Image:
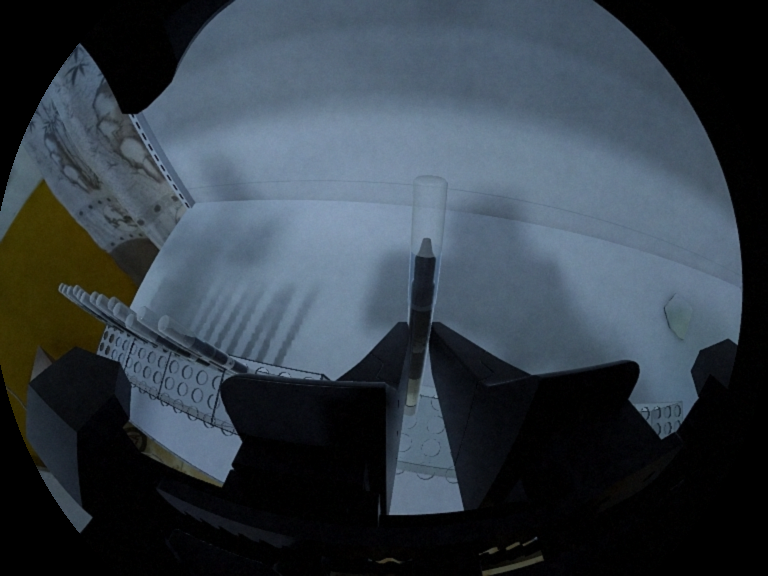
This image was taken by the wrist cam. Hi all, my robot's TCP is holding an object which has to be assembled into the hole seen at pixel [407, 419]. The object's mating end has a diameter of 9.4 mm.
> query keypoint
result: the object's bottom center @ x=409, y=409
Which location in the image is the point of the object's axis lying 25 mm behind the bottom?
x=412, y=389

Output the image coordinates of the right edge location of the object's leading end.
x=417, y=409

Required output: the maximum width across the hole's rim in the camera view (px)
18

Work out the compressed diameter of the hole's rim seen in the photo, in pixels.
17

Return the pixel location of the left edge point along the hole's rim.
x=398, y=420

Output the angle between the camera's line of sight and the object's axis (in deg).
27

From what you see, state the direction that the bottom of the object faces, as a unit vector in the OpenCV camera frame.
[0.02, 0.79, 0.61]

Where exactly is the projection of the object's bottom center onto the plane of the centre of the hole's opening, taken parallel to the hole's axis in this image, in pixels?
x=409, y=411

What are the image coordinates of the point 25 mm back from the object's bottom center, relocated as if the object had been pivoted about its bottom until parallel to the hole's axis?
x=410, y=405

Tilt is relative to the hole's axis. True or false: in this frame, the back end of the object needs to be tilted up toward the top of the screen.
False

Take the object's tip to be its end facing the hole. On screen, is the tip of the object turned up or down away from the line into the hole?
down

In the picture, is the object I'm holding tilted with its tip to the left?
Yes

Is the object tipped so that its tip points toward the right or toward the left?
Its tip points toward the left.

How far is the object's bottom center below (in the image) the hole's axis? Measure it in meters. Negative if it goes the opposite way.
-0.006

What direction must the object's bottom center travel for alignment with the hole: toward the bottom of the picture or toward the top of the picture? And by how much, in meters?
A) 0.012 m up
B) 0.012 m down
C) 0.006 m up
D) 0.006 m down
D
